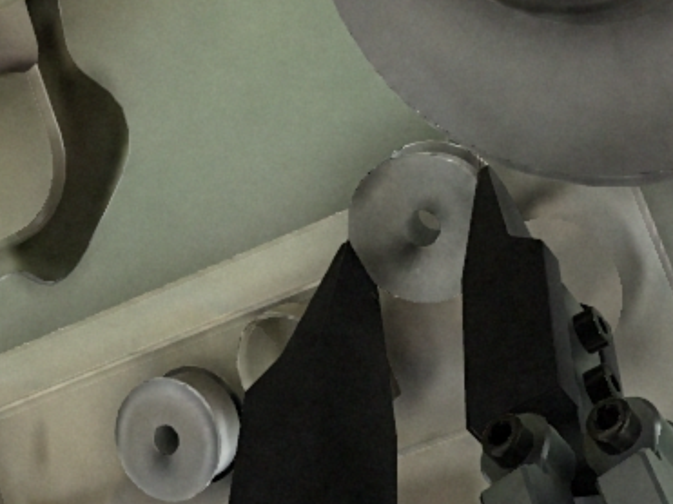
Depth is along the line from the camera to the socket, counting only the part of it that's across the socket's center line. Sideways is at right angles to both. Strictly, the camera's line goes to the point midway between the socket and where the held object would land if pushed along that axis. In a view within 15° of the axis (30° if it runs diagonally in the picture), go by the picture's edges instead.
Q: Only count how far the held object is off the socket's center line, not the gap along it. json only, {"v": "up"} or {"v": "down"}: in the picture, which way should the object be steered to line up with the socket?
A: {"v": "down"}
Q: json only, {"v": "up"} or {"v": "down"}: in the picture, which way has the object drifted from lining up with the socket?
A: {"v": "up"}
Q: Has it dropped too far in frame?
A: No
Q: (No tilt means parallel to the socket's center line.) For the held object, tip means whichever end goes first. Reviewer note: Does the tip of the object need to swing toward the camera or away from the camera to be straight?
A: The tip needs to swing 5° toward the camera.
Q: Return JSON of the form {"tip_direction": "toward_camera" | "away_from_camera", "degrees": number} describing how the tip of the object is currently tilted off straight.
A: {"tip_direction": "away_from_camera", "degrees": 5}
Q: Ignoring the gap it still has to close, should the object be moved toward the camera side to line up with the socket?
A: Yes
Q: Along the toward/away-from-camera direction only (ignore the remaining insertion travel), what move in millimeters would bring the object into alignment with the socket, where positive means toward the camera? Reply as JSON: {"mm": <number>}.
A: {"mm": 7}
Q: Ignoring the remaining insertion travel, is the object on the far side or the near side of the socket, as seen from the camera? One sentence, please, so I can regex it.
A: It is on the far side.
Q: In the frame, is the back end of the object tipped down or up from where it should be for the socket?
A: down
